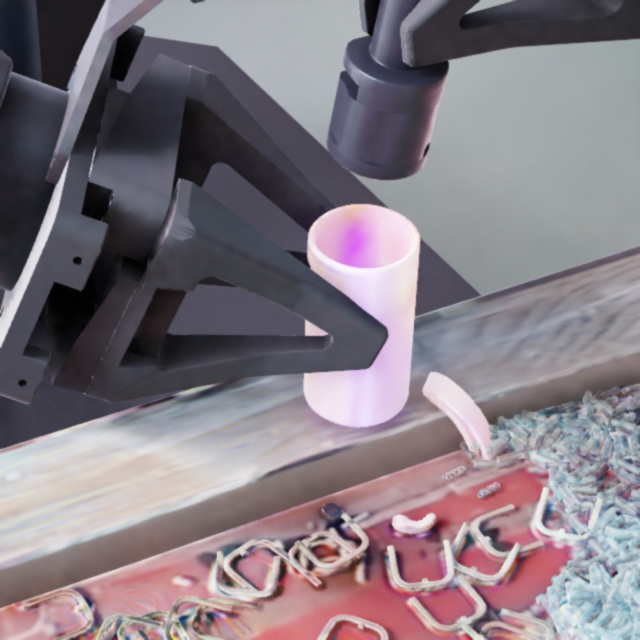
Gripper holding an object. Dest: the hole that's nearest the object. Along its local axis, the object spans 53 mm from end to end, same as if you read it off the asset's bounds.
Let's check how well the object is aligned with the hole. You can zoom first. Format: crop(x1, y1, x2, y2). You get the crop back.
crop(200, 0, 560, 360)
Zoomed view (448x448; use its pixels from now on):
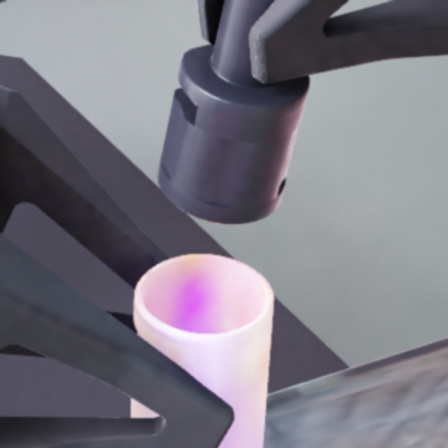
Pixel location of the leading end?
[219, 187]
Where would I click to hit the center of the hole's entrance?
[204, 294]
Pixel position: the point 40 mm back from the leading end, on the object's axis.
[253, 32]
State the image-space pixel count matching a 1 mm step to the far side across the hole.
2.7
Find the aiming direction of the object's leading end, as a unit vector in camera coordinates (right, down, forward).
[-0.16, 0.73, 0.66]
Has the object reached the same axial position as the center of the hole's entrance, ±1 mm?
no
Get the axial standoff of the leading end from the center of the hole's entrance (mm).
28.2 mm
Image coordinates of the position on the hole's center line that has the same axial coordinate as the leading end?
[209, 190]
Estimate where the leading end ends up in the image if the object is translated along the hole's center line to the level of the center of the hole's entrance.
[213, 291]
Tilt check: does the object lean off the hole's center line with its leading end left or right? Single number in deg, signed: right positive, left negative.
-7.7
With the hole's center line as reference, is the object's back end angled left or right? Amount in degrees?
right, 7.7°
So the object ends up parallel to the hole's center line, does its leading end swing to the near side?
yes
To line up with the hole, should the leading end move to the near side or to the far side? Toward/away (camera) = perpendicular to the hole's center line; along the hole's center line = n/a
near side
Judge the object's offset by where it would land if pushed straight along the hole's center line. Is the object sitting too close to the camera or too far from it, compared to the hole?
Too far
